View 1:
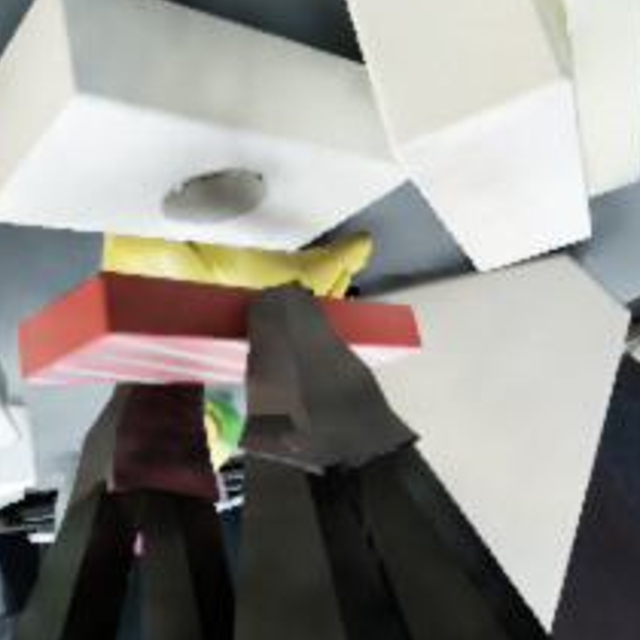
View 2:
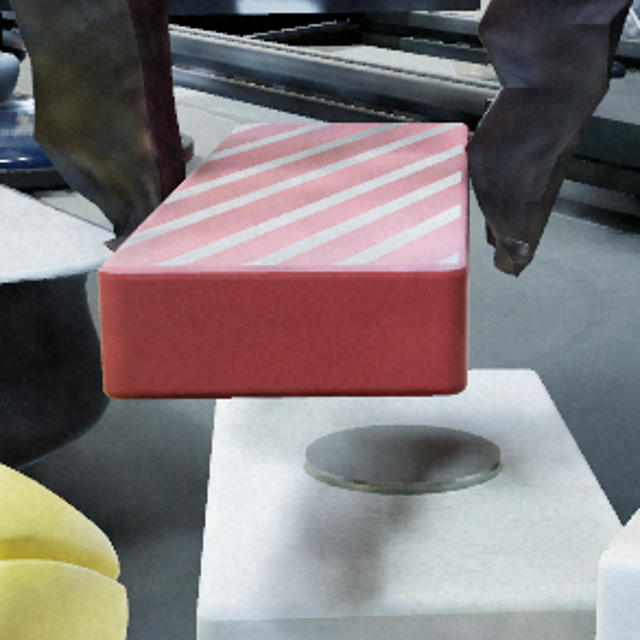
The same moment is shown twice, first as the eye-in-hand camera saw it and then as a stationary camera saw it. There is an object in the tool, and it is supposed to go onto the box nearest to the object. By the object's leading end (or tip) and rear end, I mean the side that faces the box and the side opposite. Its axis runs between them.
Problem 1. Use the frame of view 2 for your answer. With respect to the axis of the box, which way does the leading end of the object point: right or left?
right
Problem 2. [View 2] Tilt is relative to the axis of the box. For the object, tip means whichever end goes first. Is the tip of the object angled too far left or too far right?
Too far right
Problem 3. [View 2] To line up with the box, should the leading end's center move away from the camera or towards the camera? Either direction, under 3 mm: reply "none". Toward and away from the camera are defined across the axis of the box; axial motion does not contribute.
away
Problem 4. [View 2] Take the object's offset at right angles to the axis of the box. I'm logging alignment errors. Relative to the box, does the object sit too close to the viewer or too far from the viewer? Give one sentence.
It sits too close to the viewer.
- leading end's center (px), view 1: (239, 313)
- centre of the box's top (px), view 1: (217, 201)
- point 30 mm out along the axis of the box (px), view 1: (253, 369)
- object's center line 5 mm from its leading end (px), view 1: (244, 341)
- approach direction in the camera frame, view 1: [-0.19, -0.93, 0.30]
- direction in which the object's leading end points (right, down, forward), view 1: [-0.17, -0.94, 0.28]
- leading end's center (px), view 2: (327, 282)
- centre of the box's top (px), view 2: (405, 452)
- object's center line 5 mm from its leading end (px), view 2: (325, 226)
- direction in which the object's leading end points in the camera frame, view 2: [0.00, 0.98, 0.20]
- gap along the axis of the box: 17.7 mm
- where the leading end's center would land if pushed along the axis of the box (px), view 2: (325, 474)
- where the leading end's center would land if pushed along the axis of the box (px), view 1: (219, 223)
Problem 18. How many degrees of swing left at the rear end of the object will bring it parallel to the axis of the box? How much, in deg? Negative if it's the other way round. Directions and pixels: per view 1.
-1
